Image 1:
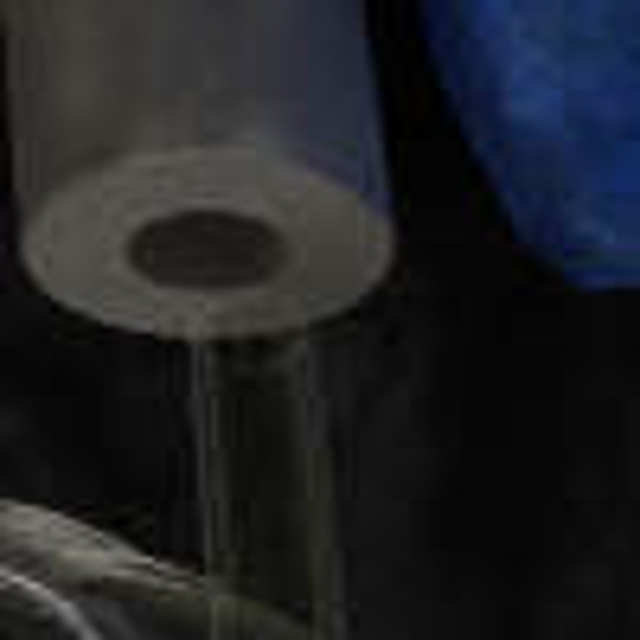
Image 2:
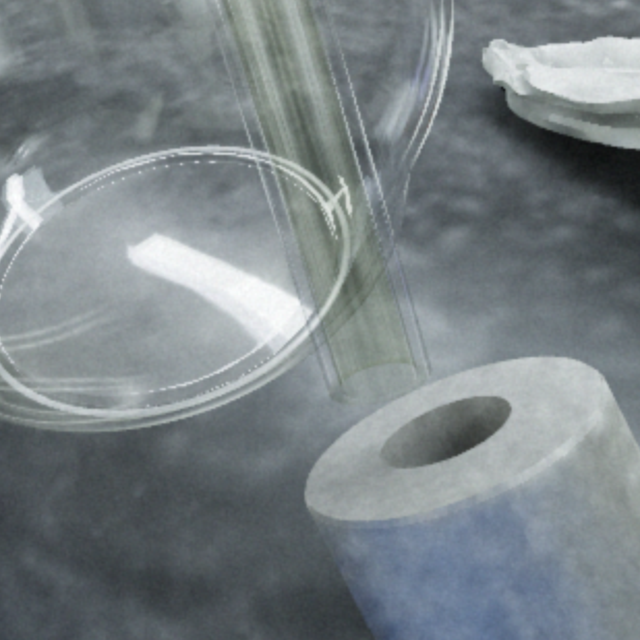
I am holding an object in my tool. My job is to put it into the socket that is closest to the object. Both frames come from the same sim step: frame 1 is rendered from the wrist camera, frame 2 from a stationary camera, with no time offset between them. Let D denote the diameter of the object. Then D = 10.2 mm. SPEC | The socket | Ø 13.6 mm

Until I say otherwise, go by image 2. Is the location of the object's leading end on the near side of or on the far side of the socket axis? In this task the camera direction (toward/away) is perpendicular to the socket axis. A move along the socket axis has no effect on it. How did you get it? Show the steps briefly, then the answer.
Image 2: leading end at [379, 382], socket at [443, 430]
Image 1: leading end at [250, 333], socket at [208, 252]
Let g be the gap along the axis, d the offset away from image 2's camera, and s the offset to the right in image 2
s ≈ -3.4 mm
In image 2 it looks 6.4 mm out along the axis: 0.93 g + 0.36 d + 0.01 s = 6.4
In image 1 it looks 2.8 mm across the axis (right is positive): -0.8 d - 0.6 s = 2.8
Solving: g = 7.3 mm, d = -0.9 mm
Answer: near side
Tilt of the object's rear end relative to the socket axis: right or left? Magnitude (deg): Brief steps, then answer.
Leading end at [379, 382]
30 mm back along its center line: [290, 84]
If it were straight, that would be at [240, 107]
The difference has a component of 54.6 px right
At about 10.8 px/mm, that's 54.6 / 10.8 = 5.1 mm
Its rear end leans asin(5.1 / 30) = 10° that way, so its leading end points left
Answer: right, 10 deg
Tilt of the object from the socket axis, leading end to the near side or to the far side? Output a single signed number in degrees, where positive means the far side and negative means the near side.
8
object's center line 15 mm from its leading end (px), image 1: [262, 461]
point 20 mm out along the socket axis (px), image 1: [225, 448]
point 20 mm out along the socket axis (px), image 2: [352, 249]
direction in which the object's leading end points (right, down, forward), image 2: [0.31, 0.94, 0.17]
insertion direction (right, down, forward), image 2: [0.45, 0.89, 0.02]
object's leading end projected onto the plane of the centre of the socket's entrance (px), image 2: [412, 448]
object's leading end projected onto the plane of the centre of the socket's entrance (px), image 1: [243, 264]
